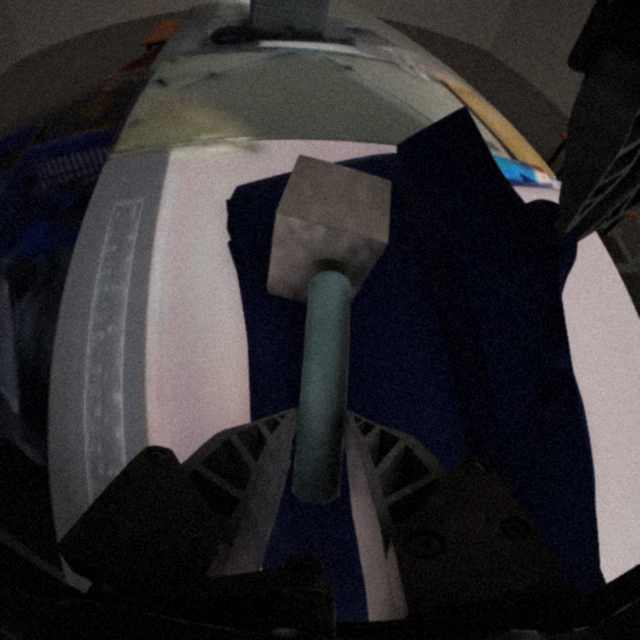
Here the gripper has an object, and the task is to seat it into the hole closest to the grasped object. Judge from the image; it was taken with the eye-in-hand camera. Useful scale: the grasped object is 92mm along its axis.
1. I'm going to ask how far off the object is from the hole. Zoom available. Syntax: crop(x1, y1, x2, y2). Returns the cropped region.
crop(200, 220, 430, 450)
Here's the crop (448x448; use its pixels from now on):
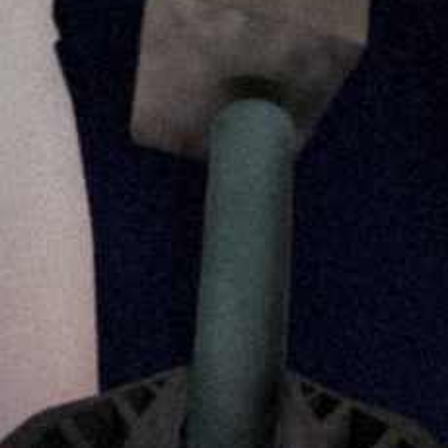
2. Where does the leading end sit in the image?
[254, 111]
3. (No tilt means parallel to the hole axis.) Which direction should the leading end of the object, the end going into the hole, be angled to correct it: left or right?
right
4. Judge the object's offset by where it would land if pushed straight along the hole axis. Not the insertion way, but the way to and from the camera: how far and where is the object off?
2.2 mm too far from the camera
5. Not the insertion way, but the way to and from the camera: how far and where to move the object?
2.2 mm closer to the camera
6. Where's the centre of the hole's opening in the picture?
[255, 100]
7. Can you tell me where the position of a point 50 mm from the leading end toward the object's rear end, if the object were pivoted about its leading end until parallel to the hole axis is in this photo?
[211, 327]
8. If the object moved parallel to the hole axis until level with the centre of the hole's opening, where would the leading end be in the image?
[255, 106]
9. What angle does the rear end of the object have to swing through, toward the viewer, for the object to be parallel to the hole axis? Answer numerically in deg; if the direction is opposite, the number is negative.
6
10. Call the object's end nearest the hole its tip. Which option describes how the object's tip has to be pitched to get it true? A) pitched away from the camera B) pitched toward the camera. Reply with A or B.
A
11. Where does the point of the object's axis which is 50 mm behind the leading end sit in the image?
[239, 336]
